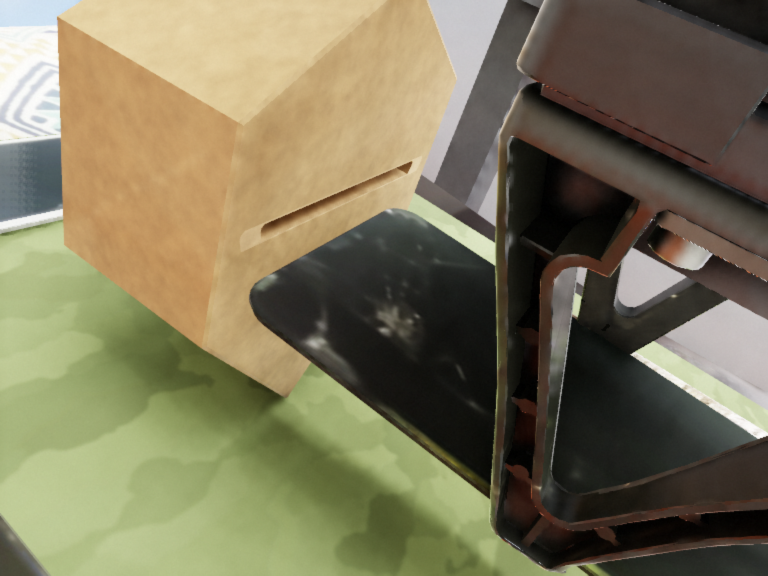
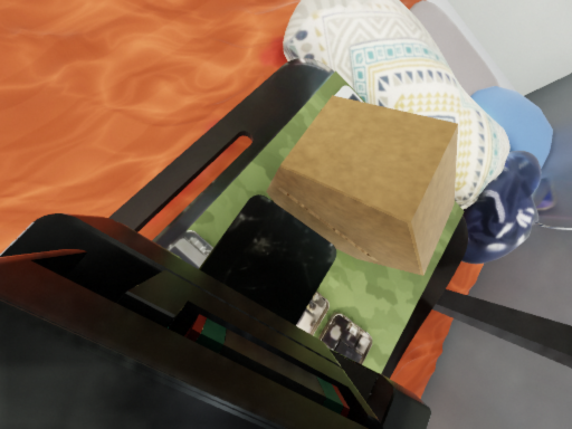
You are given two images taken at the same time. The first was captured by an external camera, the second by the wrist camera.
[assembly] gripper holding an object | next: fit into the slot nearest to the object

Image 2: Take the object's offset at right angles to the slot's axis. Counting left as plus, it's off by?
19.5 mm
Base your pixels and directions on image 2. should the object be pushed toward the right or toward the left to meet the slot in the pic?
toward the right
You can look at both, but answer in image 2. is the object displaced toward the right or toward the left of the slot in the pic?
toward the left
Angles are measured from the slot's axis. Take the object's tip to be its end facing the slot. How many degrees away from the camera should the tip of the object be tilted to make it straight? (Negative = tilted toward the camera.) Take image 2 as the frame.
4°
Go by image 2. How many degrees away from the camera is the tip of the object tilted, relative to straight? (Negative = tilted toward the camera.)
-4°
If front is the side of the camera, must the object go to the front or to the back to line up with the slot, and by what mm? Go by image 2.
To the back, 2.0 mm.
